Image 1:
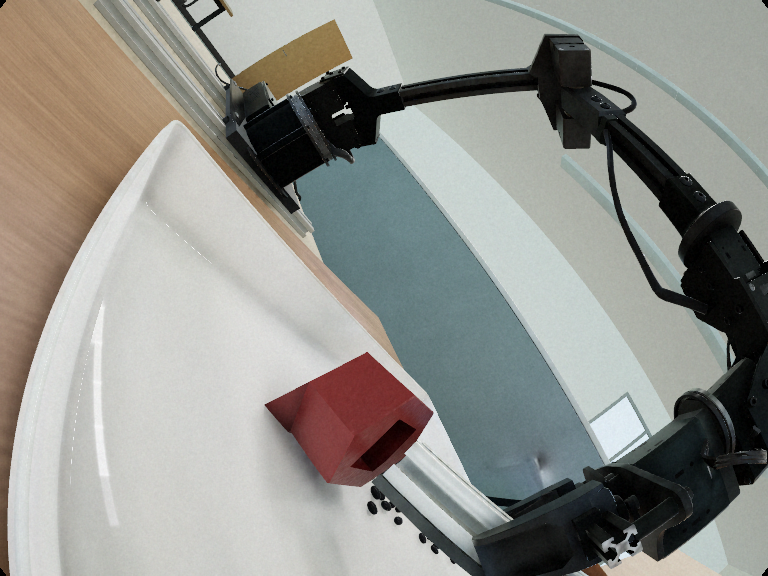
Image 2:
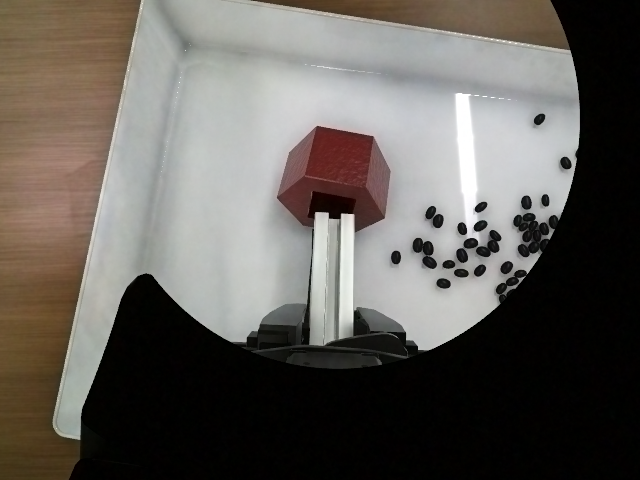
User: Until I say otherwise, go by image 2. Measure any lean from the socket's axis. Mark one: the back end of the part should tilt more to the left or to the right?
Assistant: left
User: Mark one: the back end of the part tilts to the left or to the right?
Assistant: right
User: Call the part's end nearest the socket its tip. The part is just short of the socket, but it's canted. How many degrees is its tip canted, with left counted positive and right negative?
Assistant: +8°
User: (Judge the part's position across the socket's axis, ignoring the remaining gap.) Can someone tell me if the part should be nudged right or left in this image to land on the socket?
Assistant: It should be nudged left.
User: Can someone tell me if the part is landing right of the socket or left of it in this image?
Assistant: It's landing right of it.
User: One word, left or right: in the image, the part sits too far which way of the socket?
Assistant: right
